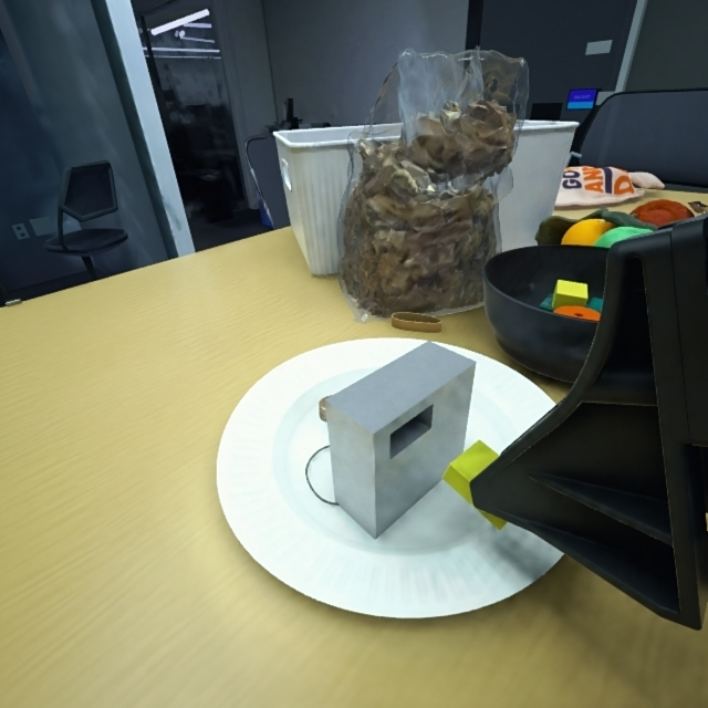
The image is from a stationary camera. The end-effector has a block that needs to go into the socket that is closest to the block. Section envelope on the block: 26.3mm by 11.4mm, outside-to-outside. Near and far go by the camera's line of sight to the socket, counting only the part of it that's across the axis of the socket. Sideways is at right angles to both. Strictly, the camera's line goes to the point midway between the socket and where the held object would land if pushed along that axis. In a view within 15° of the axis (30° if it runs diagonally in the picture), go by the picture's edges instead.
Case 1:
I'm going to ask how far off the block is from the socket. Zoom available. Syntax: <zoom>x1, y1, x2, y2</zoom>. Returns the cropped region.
<zoom>360, 380, 500, 520</zoom>
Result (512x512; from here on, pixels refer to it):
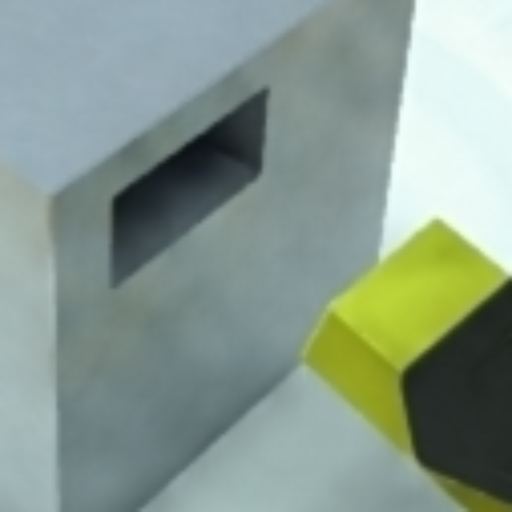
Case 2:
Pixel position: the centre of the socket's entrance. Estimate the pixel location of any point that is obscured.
(191, 185)
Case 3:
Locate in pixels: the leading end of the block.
(369, 283)
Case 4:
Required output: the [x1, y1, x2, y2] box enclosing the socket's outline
[110, 83, 269, 292]
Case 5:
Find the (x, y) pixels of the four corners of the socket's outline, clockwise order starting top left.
(111, 197), (269, 83), (261, 175), (110, 292)
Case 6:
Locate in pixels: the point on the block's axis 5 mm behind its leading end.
(400, 310)
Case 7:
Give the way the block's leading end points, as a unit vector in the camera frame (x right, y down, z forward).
[-0.67, -0.56, 0.49]
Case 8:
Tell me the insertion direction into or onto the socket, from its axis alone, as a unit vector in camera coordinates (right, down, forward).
[-0.67, -0.37, 0.64]
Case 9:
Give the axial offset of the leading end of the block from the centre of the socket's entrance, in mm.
23.6 mm
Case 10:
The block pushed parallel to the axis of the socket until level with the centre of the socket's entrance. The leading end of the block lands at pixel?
(227, 193)
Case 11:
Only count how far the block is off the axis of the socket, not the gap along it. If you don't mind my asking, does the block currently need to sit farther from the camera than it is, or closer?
closer
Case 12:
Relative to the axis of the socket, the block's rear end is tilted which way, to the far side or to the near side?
Far side
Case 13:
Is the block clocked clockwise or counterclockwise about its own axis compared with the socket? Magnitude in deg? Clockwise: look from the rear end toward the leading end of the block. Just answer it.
Clockwise, 7°
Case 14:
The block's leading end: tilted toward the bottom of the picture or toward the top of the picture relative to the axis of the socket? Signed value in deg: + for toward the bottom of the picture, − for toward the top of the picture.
-9
